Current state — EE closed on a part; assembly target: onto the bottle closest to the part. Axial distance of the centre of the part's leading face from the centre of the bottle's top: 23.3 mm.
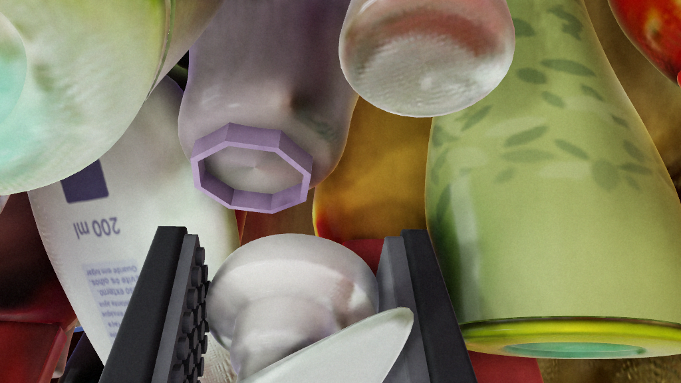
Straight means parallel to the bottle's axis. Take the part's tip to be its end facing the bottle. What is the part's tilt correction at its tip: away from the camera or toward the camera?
The tip needs 20.2° toward the camera.
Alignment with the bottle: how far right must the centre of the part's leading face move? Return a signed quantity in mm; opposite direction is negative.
-12.3
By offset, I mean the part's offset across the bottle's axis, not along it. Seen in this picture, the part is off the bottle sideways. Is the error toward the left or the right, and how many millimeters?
Toward the right, 12.3 mm
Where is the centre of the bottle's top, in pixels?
(250, 180)
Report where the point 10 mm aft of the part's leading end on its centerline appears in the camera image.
(293, 335)
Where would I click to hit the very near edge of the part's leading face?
(310, 230)
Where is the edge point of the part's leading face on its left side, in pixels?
(215, 281)
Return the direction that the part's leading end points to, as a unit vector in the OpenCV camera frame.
[0.01, -0.58, 0.82]
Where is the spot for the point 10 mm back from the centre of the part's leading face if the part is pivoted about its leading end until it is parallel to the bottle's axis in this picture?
(292, 344)
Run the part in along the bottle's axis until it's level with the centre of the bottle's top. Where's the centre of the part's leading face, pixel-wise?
(307, 191)
